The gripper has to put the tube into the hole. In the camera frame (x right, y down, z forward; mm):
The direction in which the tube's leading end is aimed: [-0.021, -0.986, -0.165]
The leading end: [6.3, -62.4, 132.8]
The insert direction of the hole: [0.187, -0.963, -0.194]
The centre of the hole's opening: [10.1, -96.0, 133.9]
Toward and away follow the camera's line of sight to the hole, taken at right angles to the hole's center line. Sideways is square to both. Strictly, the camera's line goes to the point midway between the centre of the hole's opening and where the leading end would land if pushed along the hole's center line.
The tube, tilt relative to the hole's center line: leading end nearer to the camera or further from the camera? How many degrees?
further, 2°
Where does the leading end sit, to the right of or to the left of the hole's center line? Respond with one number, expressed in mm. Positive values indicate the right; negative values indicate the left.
2.3
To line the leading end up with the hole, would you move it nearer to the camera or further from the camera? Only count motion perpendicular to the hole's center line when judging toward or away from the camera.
further
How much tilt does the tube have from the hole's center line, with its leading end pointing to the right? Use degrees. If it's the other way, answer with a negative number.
-12
